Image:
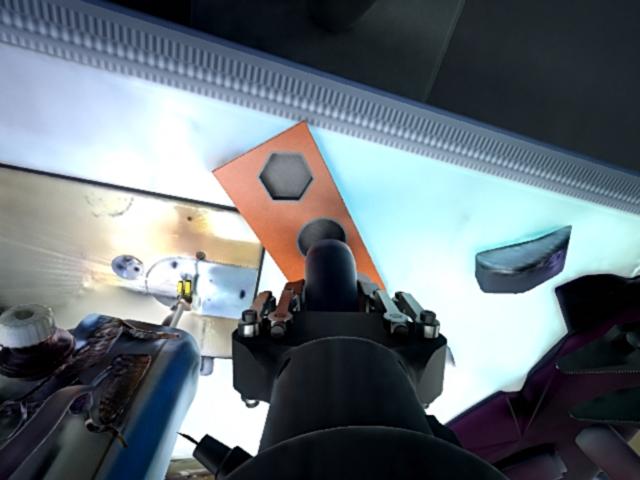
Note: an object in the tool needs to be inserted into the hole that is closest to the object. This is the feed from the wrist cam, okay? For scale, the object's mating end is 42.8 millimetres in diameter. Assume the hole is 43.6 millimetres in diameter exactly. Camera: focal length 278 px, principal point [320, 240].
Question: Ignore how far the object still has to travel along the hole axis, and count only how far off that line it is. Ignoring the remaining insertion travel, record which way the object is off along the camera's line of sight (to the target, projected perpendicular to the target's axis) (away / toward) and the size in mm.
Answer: Away, 10.5 mm

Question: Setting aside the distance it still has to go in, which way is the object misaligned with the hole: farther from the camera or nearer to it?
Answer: Farther

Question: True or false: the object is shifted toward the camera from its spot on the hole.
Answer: False

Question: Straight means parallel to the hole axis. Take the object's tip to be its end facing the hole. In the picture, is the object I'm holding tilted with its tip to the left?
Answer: No

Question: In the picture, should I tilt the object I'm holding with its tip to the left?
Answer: Yes

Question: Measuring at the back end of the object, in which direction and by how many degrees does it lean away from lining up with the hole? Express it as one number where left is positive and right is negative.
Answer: +9°

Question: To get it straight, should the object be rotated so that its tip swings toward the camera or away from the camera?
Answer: Away from the camera

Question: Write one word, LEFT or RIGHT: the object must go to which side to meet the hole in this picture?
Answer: LEFT

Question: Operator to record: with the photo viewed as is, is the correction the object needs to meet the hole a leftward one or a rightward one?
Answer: Leftward
